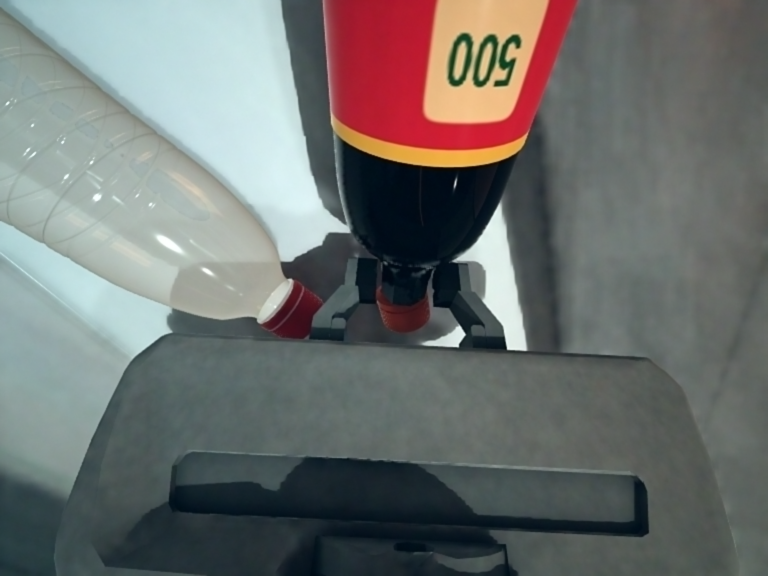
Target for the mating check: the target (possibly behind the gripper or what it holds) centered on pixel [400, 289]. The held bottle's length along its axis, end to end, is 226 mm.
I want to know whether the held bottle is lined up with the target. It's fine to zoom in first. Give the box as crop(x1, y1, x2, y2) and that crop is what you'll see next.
crop(260, 120, 540, 400)
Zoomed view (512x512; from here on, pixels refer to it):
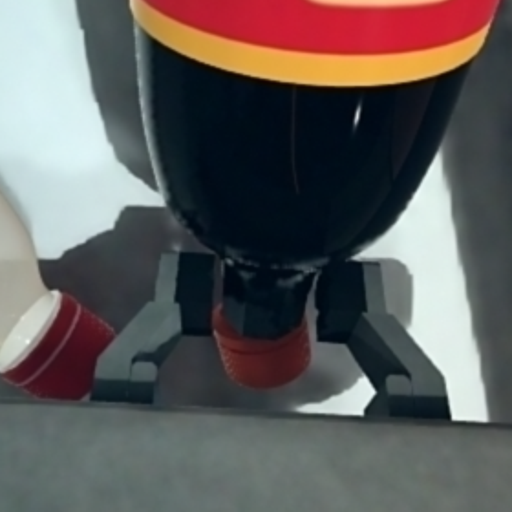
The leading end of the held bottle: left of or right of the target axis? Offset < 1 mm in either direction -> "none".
Right
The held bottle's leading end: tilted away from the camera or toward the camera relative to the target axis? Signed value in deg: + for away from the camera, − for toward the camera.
16
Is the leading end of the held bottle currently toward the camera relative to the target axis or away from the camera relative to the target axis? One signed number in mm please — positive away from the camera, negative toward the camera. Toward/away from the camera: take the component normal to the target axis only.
-9.1
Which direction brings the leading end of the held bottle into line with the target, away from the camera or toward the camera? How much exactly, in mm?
Away, 9.1 mm
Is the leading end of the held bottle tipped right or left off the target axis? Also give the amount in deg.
Left, 13 deg
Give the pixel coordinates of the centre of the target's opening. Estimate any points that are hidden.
[257, 310]
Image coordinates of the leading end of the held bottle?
[262, 308]
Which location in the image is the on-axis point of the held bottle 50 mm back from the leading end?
[283, 163]
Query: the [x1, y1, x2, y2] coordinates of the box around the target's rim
[218, 288, 298, 334]
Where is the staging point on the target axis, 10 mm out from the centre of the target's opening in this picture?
[251, 283]
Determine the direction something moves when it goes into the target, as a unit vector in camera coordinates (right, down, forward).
[0.20, 0.82, 0.53]
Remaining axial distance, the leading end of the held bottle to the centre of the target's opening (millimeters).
6.2 mm
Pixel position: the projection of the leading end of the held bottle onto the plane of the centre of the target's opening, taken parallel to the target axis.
[265, 325]
